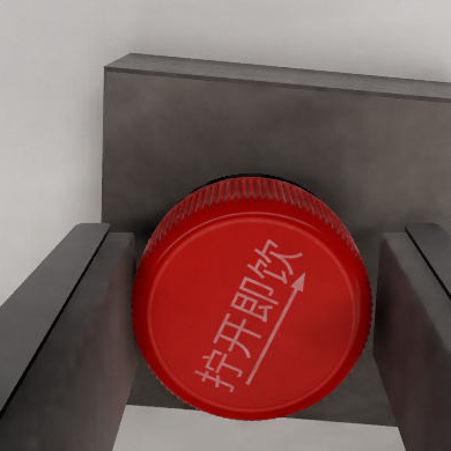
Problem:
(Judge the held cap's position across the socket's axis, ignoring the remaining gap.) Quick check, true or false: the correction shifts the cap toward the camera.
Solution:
False

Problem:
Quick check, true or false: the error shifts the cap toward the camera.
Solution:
True

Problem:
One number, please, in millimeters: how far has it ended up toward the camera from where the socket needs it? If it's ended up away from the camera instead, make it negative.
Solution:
+4.2 mm

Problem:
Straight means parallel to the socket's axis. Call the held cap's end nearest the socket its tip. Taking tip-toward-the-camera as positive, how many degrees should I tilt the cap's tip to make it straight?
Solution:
4 degrees

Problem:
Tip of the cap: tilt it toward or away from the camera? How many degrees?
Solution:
Toward, 4°

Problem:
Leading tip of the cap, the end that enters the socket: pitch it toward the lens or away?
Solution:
Toward the lens
